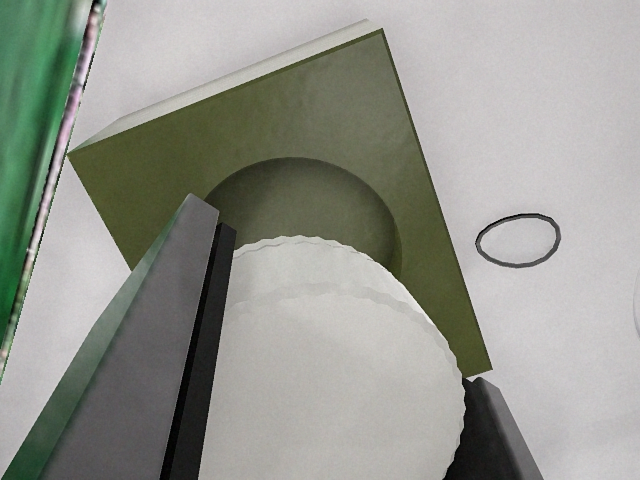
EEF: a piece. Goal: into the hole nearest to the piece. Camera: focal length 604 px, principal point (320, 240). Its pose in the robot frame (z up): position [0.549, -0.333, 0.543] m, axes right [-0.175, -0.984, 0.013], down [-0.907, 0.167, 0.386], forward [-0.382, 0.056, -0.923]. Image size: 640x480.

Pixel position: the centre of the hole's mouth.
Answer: (294, 262)

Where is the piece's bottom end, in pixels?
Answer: (290, 361)

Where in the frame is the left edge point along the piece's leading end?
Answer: (153, 365)

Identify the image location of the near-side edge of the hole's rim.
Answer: (300, 157)

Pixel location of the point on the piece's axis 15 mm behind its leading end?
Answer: (308, 421)

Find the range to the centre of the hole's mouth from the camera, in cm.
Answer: 11.8 cm

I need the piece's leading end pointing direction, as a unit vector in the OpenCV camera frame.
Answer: [-0.19, -0.30, 0.93]

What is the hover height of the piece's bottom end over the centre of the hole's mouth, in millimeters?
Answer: 33.6 mm

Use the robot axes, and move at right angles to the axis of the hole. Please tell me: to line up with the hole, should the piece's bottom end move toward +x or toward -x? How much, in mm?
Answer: +x, 0.2 mm

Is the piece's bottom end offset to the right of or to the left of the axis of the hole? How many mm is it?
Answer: right, 0.4 mm

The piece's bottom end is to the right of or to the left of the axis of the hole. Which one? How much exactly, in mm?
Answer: right, 0.4 mm

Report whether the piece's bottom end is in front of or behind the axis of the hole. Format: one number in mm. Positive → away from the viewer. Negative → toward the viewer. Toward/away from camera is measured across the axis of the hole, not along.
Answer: 0.1

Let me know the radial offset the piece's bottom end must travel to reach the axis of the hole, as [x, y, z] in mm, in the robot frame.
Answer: [0.2, 0.3, 0.0]

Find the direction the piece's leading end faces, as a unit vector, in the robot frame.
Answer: [-0.05, 0.19, -0.98]

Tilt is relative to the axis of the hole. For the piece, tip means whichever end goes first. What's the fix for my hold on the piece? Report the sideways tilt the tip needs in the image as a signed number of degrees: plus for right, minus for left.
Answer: 10°

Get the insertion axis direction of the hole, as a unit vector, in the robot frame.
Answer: [0.00, 0.00, -1.00]

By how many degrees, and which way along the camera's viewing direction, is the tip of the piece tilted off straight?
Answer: 6° away from the camera

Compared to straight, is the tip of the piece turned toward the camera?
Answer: No
